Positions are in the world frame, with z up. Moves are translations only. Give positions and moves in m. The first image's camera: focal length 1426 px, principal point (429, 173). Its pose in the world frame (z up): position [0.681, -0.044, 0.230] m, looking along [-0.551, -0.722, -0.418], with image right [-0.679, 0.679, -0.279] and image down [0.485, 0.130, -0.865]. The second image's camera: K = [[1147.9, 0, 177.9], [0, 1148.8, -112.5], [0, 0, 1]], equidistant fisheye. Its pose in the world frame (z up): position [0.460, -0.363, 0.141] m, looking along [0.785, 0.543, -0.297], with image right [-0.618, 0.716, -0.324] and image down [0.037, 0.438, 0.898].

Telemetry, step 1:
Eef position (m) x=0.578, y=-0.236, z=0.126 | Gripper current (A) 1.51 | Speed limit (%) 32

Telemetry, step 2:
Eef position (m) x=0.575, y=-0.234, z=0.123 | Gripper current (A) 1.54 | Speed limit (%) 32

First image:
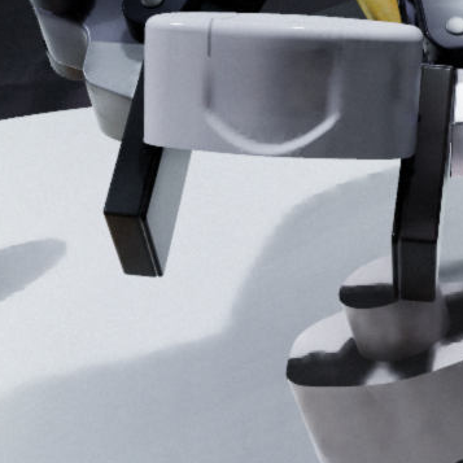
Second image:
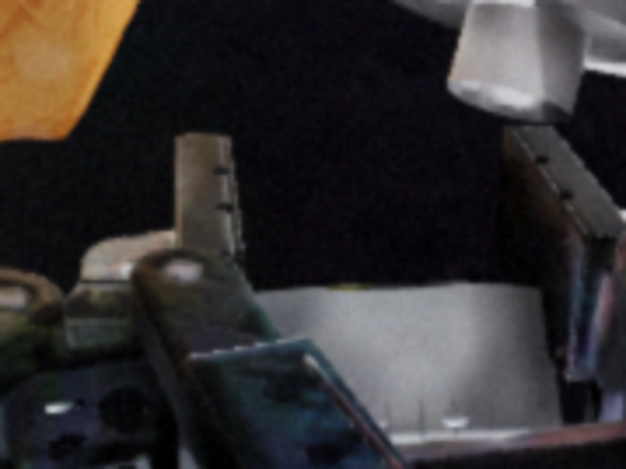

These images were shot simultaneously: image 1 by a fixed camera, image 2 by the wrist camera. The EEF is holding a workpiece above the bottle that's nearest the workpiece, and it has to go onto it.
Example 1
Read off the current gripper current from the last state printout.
1.54 A
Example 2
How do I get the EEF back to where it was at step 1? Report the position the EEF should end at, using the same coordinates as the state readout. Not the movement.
x=0.578, y=-0.236, z=0.126
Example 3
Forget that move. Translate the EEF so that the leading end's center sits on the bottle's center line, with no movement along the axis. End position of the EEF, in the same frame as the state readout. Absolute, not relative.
x=0.566, y=-0.231, z=0.123
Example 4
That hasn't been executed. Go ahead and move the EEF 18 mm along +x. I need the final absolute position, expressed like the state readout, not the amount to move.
x=0.593, y=-0.234, z=0.123
